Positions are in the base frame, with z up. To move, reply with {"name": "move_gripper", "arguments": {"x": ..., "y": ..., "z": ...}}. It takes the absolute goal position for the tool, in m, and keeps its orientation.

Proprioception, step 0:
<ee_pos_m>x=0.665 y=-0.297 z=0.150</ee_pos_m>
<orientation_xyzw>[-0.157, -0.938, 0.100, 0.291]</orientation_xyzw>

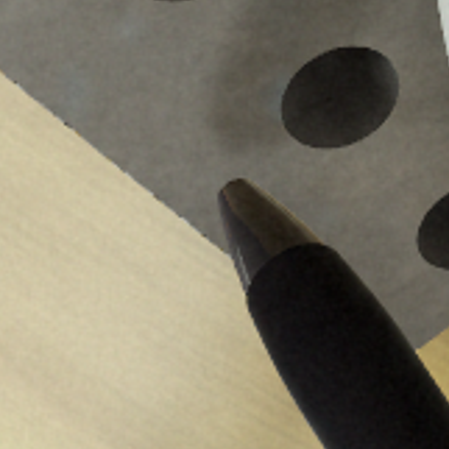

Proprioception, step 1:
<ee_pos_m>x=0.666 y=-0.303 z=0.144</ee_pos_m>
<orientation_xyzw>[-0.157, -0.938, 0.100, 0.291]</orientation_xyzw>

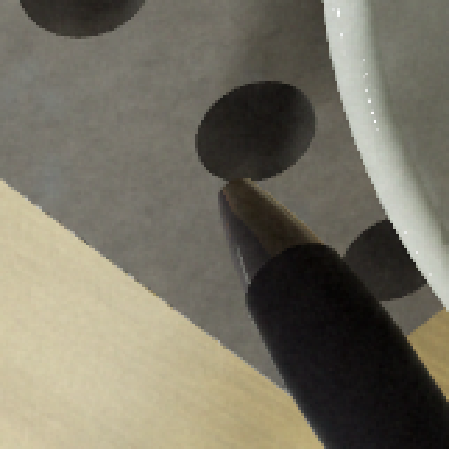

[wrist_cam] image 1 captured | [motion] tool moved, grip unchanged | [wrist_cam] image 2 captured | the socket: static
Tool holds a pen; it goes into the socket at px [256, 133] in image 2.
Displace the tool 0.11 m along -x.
{"name": "move_gripper", "arguments": {"x": 0.556, "y": -0.303, "z": 0.144}}
